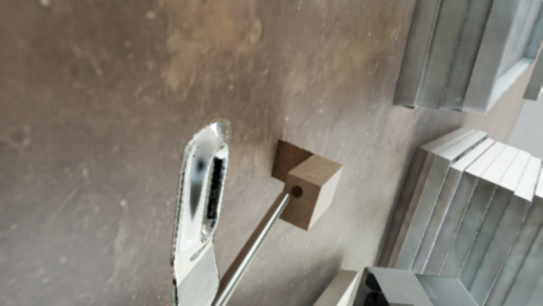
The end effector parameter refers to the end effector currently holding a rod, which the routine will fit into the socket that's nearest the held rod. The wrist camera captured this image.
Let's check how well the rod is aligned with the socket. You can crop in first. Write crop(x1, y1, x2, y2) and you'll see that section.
crop(230, 140, 330, 240)
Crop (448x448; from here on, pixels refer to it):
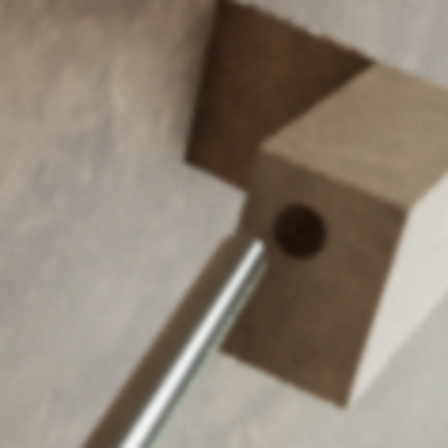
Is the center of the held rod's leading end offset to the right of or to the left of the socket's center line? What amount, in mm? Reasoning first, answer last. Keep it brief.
Leading end at (243, 253), socket at (298, 231)
Gap along the axis ≈ 16.4 mm
Pushed straight in, it lands at (284, 219)
Its miss has a component of 14.3 px left
Scale that way ≈ 6.25 px/mm
Offset = 14.3 / 6.25 = 2.3 mm
Answer: 2.3 mm left
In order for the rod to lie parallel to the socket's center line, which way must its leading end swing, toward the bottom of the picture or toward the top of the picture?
Down
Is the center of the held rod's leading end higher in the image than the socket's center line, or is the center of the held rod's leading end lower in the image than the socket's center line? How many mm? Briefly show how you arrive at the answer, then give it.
Leading end at (243, 253), socket at (298, 231)
Gap along the axis ≈ 16.4 mm
Pushed straight in, it lands at (284, 219)
Its miss has a component of 10.1 px toward the top of the picture
Scale that way ≈ 6.32 px/mm
Offset = 10.1 / 6.32 = 1.6 mm
Answer: 1.6 mm higher
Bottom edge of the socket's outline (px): (298, 259)
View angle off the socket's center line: 28°
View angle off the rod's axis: 28°
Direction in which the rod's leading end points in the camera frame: [0.29, -0.30, 0.91]
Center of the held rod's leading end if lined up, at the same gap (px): (258, 266)
